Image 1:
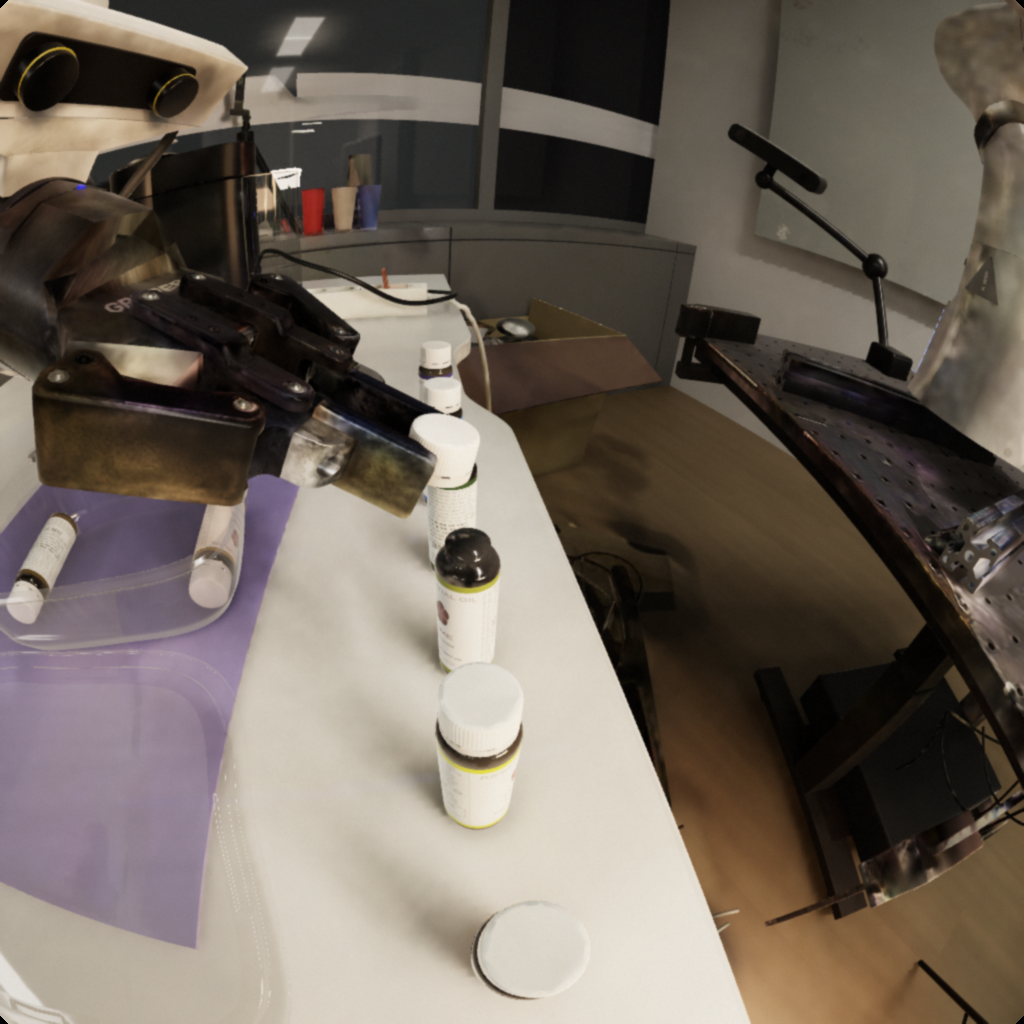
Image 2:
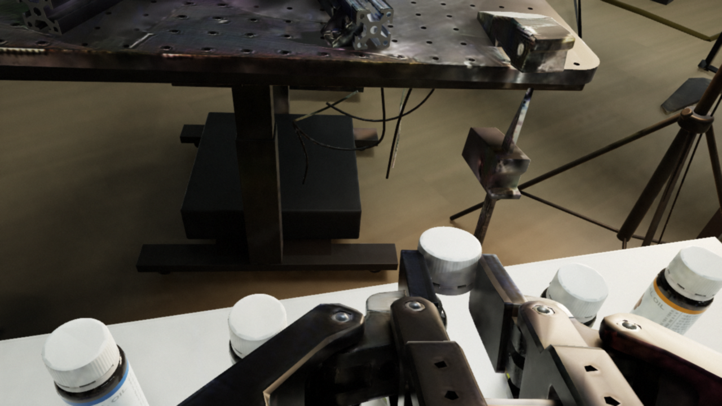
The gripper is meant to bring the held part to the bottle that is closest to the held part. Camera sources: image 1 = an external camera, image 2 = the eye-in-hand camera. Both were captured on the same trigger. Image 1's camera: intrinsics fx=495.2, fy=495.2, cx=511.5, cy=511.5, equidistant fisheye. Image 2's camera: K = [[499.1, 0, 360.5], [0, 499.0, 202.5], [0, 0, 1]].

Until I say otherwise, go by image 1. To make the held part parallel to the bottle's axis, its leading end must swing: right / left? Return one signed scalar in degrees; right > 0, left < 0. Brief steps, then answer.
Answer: Leading end at (437,467)
10 mm back along its center line: (443,440)
If it were straight, that would be at (436,439)
The difference has a component of 7.2 px right
At about 3.35 px/mm, that's 7.2 / 3.35 = 2.1 mm
Its back end leans asin(2.1 / 10) = 12° that way, so its leading end points left
So: 12

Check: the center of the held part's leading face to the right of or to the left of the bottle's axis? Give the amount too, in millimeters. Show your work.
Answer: Leading end at (437,467), bottle at (467,542)
Gap along the axis ≈ 30.6 mm
Pushed straight on, it lands at (438,543)
Its miss has a component of 29.3 px left
Scale that way ≈ 2.89 px/mm
Offset = 29.3 / 2.89 = 10.1 mm
So: Left, 10.1 mm

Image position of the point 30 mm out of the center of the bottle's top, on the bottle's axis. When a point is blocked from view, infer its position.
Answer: (469,468)

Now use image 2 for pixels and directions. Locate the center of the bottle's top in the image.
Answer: (422,304)

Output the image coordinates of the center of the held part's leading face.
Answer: (444,275)

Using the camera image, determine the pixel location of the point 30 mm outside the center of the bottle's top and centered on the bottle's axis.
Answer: (435,254)

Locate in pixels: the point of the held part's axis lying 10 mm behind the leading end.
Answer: (448,251)

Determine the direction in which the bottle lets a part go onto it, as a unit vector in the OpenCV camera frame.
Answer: [-0.07, 0.74, 0.67]

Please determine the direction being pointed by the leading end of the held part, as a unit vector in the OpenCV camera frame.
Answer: [-0.05, 0.86, 0.50]

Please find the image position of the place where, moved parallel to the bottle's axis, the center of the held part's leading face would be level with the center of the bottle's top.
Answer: (430,326)
